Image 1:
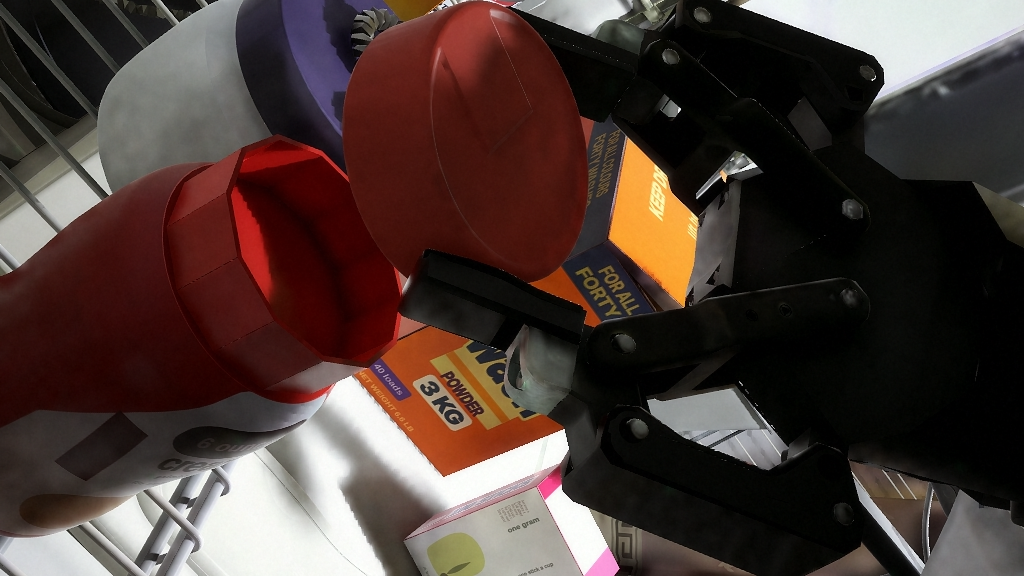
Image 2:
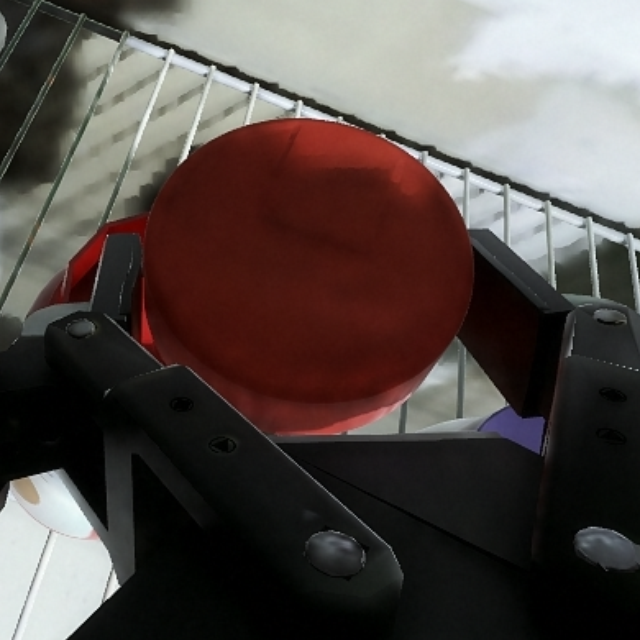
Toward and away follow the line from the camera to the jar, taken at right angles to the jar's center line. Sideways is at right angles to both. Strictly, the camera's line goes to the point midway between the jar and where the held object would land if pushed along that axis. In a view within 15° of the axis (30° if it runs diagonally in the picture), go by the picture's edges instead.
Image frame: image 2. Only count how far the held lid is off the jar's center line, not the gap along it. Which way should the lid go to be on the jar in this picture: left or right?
left
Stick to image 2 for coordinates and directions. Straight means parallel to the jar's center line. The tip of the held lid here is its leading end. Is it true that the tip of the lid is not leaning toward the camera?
Yes
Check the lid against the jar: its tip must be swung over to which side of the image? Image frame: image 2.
Left
